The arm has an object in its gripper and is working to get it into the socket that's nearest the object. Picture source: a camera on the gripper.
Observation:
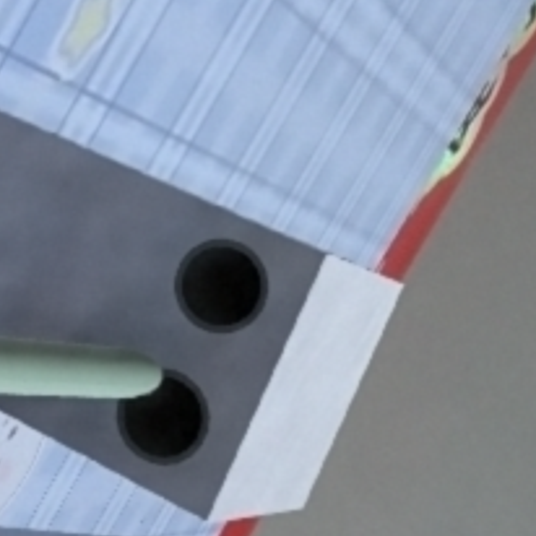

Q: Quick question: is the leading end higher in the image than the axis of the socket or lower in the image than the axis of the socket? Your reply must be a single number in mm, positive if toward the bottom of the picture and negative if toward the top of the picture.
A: -4.4
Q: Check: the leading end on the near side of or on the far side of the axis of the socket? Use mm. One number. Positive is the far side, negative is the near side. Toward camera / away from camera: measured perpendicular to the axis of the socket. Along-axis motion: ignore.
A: 0.1
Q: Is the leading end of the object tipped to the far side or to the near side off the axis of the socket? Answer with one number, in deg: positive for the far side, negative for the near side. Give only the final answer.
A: -18
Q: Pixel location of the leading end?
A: x=157, y=374
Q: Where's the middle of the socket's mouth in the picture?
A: x=162, y=416
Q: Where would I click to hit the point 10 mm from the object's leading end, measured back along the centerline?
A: x=101, y=371
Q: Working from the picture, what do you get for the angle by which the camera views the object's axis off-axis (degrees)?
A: 35
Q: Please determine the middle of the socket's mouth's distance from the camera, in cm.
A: 20.0 cm
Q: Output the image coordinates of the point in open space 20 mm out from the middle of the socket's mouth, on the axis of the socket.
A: x=102, y=414
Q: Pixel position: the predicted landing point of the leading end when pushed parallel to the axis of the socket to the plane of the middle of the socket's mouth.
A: x=162, y=375
